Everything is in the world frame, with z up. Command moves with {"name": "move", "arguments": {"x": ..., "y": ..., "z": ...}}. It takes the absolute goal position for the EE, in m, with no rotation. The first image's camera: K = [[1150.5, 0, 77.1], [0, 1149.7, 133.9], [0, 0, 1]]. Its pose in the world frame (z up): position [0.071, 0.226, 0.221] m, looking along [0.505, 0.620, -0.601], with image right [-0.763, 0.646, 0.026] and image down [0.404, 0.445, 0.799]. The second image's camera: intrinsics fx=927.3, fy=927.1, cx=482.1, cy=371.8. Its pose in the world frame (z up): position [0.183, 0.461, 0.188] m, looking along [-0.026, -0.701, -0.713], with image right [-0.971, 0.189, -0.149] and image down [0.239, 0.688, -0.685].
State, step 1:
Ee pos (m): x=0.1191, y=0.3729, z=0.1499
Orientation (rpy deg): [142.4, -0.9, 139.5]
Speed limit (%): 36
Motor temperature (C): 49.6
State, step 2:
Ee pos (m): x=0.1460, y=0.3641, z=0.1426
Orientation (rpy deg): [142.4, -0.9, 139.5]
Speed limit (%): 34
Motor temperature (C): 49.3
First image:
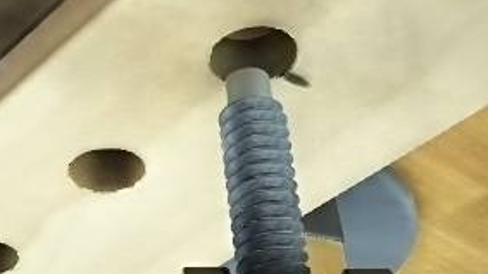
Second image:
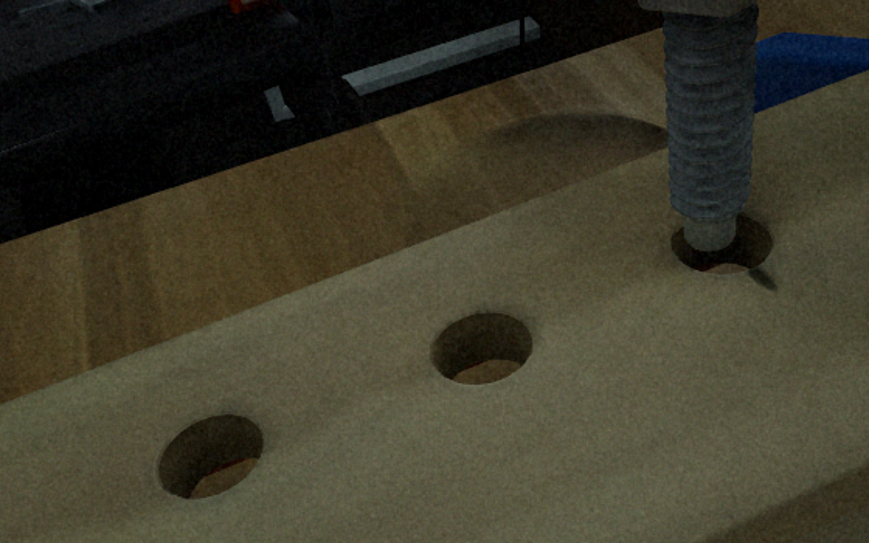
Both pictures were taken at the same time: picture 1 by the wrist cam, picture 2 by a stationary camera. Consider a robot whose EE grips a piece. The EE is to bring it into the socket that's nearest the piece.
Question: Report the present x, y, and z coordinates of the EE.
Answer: x=0.1460, y=0.3641, z=0.1426

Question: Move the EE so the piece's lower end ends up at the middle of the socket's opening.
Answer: {"name": "move", "arguments": {"x": 0.1436, "y": 0.3630, "z": 0.1400}}

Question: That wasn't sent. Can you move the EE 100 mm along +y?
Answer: {"name": "move", "arguments": {"x": 0.1460, "y": 0.4641, "z": 0.1426}}

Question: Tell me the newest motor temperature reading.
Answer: 49.3 C
